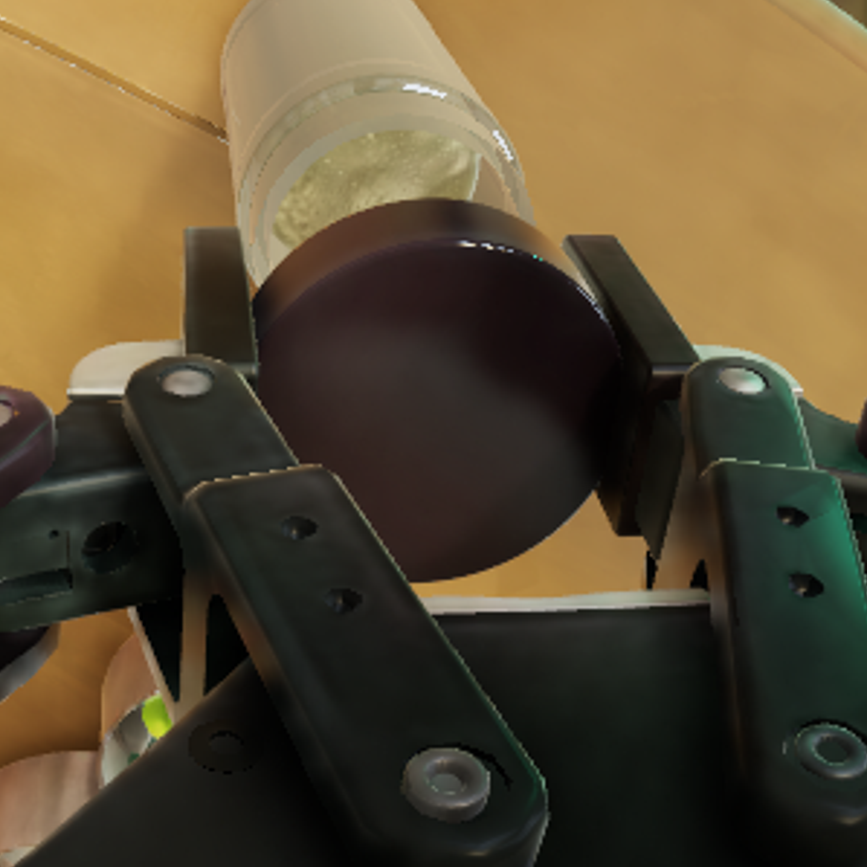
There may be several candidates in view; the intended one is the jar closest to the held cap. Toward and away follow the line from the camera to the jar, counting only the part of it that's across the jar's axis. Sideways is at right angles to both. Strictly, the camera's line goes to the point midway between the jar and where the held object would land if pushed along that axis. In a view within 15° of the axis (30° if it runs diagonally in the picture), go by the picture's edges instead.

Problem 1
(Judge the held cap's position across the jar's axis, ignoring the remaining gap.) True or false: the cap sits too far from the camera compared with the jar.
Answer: True
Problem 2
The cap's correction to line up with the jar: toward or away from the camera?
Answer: Toward
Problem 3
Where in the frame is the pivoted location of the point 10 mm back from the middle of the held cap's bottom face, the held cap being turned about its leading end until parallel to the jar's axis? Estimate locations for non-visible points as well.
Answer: (432, 417)
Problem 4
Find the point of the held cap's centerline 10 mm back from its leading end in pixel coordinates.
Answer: (432, 417)
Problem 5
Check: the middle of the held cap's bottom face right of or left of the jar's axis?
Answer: Left
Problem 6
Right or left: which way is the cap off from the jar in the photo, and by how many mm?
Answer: Left, 2.4 mm
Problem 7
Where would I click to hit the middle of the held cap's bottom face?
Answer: (418, 373)
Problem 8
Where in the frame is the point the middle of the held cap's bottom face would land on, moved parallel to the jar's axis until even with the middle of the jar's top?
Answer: (386, 275)
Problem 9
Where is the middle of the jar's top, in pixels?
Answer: (396, 251)
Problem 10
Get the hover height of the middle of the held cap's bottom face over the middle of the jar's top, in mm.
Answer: 27.1 mm
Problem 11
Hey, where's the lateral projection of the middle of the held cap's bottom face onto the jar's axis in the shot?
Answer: (431, 347)
